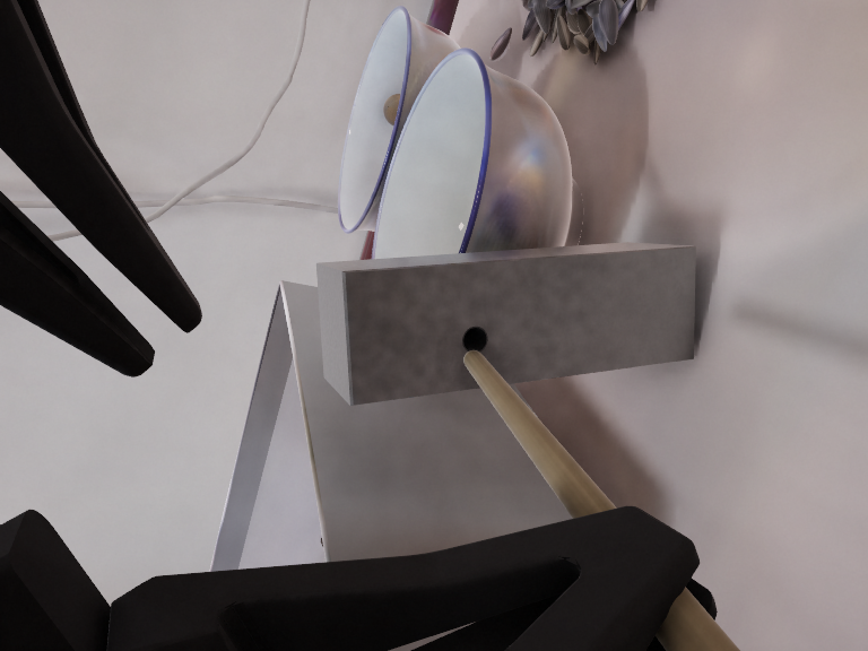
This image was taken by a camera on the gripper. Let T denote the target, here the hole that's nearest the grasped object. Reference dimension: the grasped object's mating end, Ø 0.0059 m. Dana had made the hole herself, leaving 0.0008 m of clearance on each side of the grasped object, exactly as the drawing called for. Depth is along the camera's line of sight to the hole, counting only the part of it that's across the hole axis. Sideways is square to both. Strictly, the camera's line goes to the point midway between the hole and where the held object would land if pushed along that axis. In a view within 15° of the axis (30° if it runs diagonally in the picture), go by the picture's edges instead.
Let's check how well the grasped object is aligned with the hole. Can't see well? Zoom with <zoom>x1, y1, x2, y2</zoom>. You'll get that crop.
<zoom>400, 290, 530, 420</zoom>
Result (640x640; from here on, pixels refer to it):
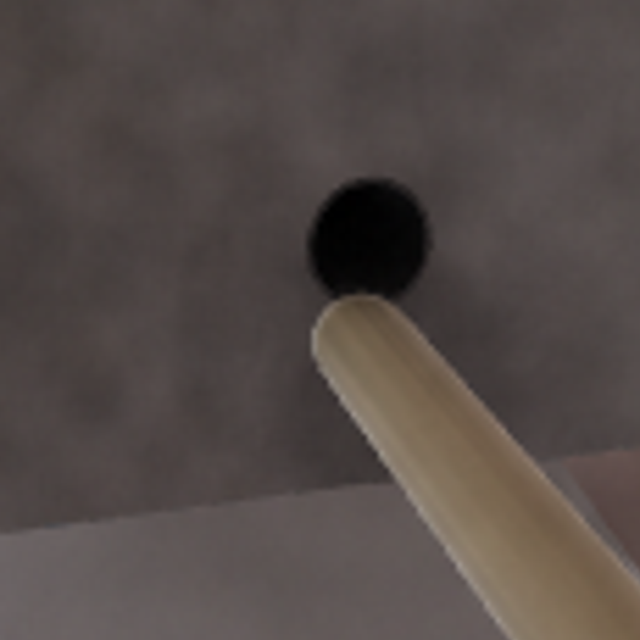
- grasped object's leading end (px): [354, 333]
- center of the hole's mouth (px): [369, 243]
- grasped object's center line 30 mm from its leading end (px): [498, 516]
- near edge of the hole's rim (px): [318, 221]
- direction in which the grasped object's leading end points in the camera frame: [-0.19, -0.26, 0.95]
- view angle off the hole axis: 25°
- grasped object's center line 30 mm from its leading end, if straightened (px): [592, 445]
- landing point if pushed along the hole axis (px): [279, 298]
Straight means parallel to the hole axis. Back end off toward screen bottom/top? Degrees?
Toward screen bottom, 10°
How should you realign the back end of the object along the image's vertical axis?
Tilt it up
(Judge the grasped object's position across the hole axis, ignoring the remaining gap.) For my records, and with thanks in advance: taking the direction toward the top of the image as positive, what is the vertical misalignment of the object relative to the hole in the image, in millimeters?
-5 mm
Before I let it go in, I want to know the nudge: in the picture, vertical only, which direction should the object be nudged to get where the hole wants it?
Up
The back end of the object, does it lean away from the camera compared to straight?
No
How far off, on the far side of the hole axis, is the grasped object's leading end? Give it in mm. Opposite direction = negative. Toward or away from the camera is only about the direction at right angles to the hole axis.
-4
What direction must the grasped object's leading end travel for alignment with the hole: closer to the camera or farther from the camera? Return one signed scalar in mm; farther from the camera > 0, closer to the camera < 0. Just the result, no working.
4
